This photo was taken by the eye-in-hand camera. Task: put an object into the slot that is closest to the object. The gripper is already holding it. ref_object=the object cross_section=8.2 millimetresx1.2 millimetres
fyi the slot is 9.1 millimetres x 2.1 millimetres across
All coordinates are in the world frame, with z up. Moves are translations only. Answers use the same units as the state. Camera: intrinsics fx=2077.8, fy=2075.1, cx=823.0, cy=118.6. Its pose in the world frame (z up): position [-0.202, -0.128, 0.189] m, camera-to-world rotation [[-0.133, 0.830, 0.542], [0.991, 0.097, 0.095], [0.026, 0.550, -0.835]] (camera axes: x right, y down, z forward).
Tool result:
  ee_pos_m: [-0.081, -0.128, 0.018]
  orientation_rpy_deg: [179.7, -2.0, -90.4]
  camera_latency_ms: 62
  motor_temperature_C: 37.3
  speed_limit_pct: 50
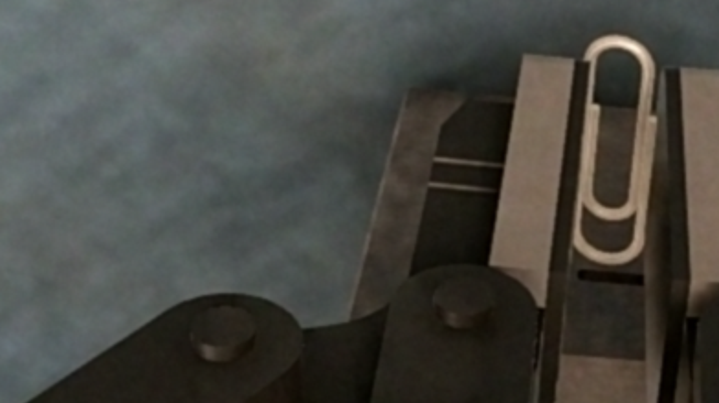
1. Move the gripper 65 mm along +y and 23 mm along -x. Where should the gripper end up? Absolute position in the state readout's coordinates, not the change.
[-0.104, -0.063, 0.018]
